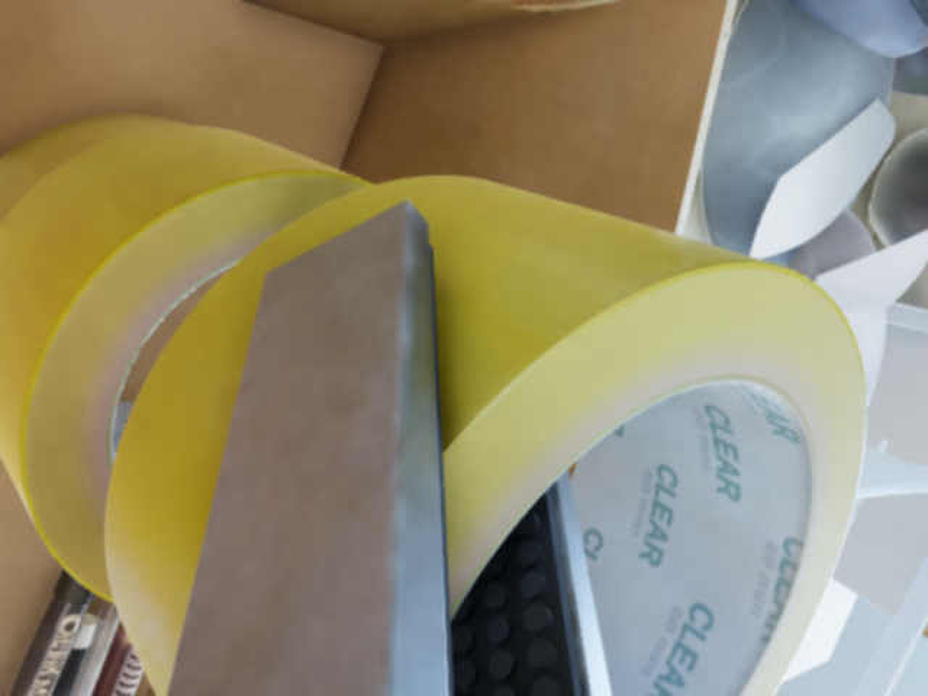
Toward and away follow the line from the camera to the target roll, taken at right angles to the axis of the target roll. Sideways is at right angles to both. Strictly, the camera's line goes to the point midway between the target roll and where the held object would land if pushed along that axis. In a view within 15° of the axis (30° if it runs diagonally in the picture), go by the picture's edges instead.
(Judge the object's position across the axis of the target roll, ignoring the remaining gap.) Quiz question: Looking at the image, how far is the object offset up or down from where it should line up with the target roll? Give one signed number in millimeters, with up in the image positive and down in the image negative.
+8 mm
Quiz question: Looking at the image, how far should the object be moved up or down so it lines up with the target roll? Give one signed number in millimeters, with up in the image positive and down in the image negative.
-8 mm
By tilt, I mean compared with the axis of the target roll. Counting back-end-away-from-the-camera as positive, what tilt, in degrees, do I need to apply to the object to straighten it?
3 degrees
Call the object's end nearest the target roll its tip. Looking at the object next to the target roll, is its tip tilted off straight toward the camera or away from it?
Its tip is tilted off away from the camera.
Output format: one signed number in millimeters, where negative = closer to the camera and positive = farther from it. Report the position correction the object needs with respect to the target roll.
6
